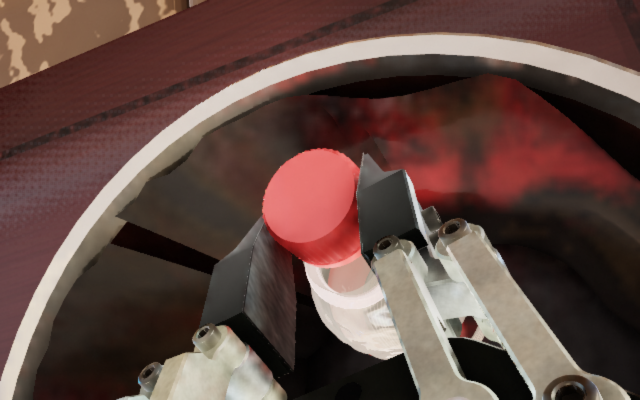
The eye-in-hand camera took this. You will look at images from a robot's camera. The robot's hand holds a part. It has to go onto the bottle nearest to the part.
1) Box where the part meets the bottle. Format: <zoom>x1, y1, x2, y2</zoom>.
<zoom>200, 120, 480, 400</zoom>
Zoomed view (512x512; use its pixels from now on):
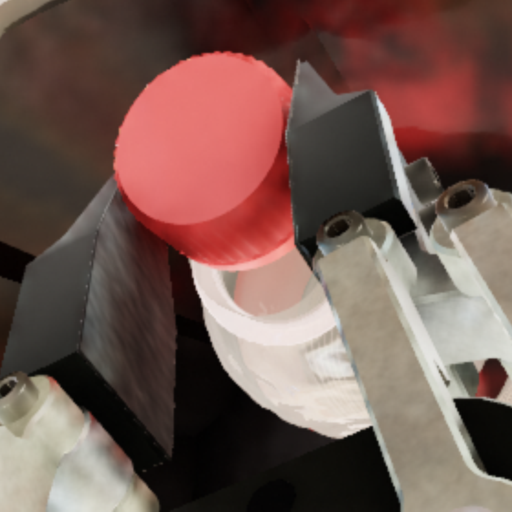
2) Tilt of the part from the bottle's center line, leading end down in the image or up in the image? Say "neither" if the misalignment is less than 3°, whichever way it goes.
down
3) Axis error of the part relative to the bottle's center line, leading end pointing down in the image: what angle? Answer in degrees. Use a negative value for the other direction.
8
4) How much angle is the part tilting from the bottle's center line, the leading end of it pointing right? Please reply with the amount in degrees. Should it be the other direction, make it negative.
5
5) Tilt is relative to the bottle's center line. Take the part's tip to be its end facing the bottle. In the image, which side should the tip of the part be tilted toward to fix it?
Left
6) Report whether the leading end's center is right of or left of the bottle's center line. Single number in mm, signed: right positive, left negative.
-0.2
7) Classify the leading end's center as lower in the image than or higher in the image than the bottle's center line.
higher
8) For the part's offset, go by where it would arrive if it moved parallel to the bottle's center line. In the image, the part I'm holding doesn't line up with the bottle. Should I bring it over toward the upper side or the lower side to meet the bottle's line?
lower
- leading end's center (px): (244, 180)
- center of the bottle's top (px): (277, 251)
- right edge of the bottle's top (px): (369, 244)
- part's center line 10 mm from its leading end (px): (218, 156)
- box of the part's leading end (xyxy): [160, 94, 334, 270]
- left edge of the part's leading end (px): (160, 191)
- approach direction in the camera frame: [0.34, 0.27, 0.90]
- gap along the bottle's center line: 17.6 mm
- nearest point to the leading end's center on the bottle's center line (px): (245, 231)
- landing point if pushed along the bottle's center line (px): (275, 204)
